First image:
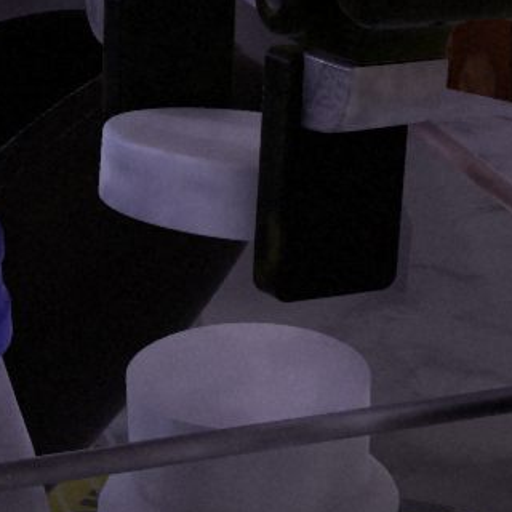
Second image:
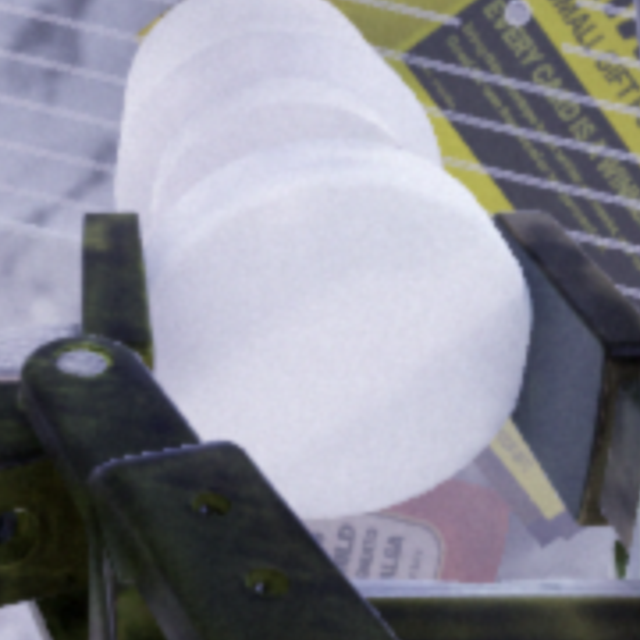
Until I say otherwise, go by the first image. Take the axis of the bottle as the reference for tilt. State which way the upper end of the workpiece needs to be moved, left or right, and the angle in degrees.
Left, 6 degrees

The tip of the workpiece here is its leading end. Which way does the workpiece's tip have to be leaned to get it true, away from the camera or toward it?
Away

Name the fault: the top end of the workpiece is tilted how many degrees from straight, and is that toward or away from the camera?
8 degrees away from the camera
